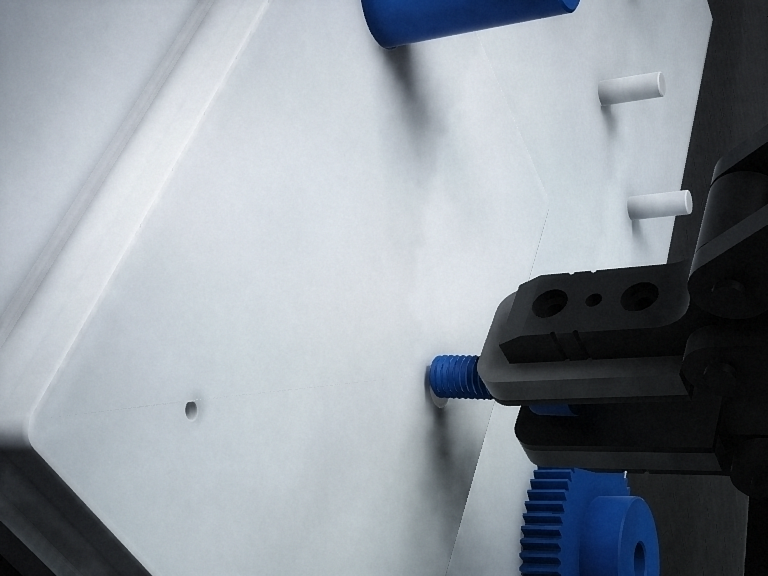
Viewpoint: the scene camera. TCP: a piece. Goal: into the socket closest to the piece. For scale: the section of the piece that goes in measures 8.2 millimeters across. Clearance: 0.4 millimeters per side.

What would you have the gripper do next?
Tilt the piece's back end 3.9 deg toward the top of the picture and 2.6 deg to the far side, pivoting on its leading end. Shift the piece 1 mm toward the bottom of the picture and 4 mm to the far side. Then guide it straight in.
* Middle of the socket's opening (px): (440, 383)
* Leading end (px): (439, 376)
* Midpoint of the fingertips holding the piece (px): (551, 377)
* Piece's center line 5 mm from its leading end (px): (463, 376)
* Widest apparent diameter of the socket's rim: 47 px
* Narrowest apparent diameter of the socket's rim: 20 px
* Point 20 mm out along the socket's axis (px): (537, 379)
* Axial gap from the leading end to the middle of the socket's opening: 2 mm
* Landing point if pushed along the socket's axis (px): (432, 376)
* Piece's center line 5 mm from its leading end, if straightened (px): (463, 375)
